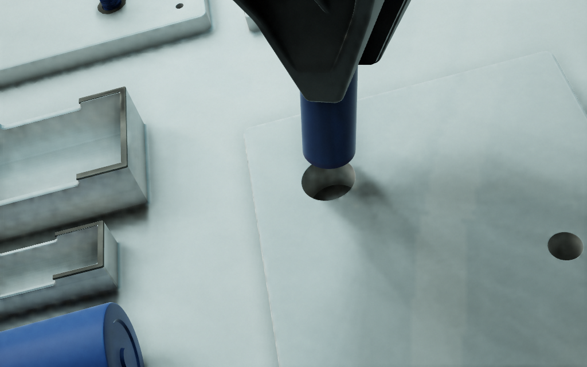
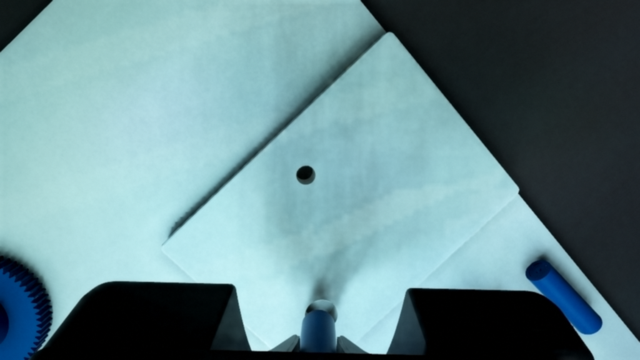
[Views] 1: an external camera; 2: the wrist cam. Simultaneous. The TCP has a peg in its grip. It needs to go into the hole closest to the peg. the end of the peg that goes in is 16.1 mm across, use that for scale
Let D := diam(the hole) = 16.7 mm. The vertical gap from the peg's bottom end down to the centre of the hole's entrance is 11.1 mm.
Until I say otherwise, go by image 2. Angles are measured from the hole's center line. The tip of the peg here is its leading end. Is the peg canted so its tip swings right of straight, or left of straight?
Right
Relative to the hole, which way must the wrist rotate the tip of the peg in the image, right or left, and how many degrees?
Left, 5 degrees
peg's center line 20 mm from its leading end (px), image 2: [318, 345]
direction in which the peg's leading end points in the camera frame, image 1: [0.04, 0.65, 0.76]
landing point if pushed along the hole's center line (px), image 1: [335, 173]
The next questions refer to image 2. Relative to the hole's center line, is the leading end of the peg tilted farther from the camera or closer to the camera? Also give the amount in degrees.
farther, 8°
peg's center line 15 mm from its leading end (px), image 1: [328, 114]
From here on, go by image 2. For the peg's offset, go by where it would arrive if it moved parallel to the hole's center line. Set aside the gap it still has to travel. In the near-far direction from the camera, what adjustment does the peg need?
Move it farther from the camera.
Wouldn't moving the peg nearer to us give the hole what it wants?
No
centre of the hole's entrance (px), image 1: [328, 178]
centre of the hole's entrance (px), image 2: [321, 315]
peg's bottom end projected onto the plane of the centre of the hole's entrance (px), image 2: [316, 314]
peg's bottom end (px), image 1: [329, 150]
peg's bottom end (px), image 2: [318, 325]
